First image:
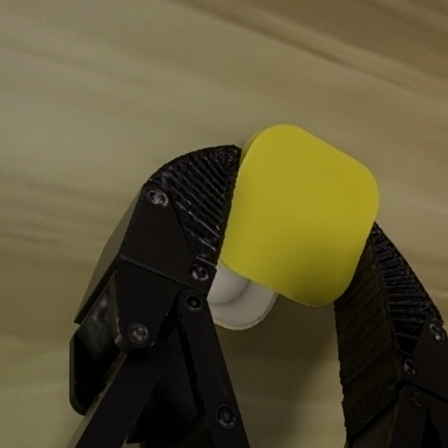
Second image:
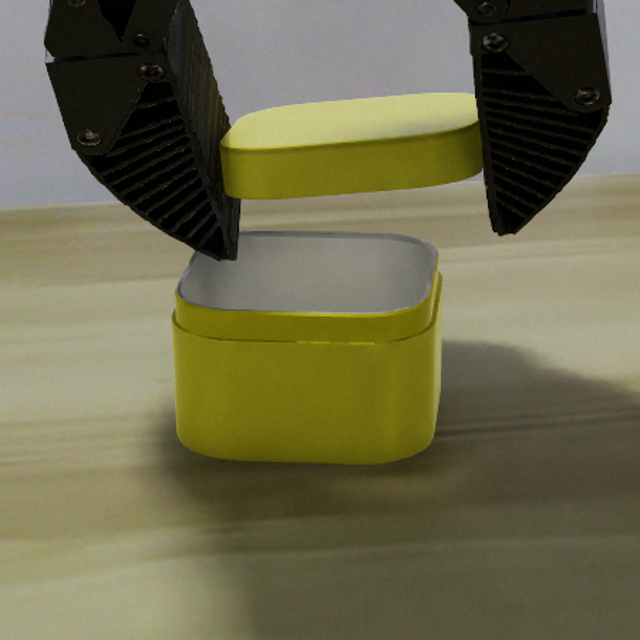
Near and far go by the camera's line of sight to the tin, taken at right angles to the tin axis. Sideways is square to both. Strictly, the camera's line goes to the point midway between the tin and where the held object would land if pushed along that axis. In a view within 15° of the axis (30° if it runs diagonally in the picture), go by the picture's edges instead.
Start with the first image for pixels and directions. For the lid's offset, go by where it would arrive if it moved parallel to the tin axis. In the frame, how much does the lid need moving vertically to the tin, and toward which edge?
22 mm, toward the bottom edge
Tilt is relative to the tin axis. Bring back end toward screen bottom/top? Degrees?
Toward screen bottom, 5.6°
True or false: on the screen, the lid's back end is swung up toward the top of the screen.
True
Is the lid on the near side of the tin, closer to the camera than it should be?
No
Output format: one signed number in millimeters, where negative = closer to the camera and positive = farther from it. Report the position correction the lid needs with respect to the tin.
-9
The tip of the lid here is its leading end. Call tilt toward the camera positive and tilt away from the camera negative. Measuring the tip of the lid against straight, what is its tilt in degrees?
-5.9°
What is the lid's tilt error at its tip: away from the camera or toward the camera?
The tip is off by 5.9° away from the camera.
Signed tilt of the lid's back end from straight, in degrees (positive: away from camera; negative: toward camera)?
-5.9°
